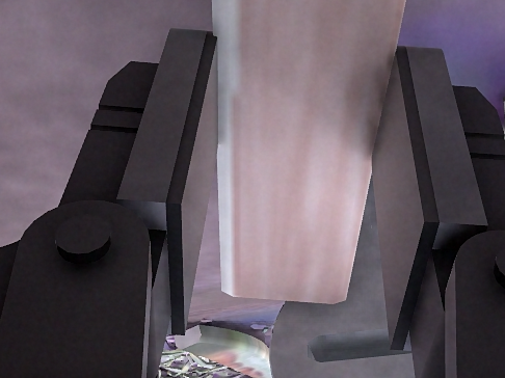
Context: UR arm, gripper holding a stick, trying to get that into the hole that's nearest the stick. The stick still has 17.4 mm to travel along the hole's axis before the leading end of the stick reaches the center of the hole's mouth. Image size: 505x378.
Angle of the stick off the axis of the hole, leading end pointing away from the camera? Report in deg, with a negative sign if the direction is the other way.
0
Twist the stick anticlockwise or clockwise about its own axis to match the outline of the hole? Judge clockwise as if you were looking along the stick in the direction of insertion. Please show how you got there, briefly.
Across its leading end, its midline runs from (222, 285) to (345, 294)
Matched to the hole, that would run from (221, 288) to (345, 290)
So it's rolled about 4° clockwise
Answer: anticlockwise
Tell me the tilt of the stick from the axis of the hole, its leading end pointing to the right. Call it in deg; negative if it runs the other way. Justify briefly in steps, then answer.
Leading end at (284, 289)
50 mm back along its center line: (299, 113)
If it were straight, that would be at (213, 141)
The difference has a component of 90.2 px to the right
At about 6.69 px/mm, that's 90.2 / 6.69 = 13.5 mm
Its rear end leans asin(13.5 / 50) = 16° that way, so its leading end points to the left
Answer: -16
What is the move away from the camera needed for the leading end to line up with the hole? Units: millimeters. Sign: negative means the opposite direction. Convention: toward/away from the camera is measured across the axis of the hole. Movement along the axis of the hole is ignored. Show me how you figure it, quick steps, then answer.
Leading end at (284, 289), hole at (367, 343)
Gap along the axis ≈ 17.4 mm
Pushed straight in, it lands at (300, 324)
Its miss has a component of 43.2 px further from the camera
Scale that way ≈ 4.36 px/mm
Offset = 43.2 / 4.36 = 9.9 mm
Answer: -9.9
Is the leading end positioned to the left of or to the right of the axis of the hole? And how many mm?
left, 11.7 mm
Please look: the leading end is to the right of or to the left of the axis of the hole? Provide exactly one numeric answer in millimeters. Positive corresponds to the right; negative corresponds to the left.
-11.7
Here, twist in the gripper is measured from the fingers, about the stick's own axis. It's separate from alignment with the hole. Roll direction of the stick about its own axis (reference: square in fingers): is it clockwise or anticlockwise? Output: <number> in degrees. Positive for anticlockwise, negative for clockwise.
-1
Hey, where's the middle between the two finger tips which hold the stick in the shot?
(300, 119)
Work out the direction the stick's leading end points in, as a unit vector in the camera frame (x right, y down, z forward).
[-0.05, 0.66, 0.75]
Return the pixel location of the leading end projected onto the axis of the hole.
(356, 309)
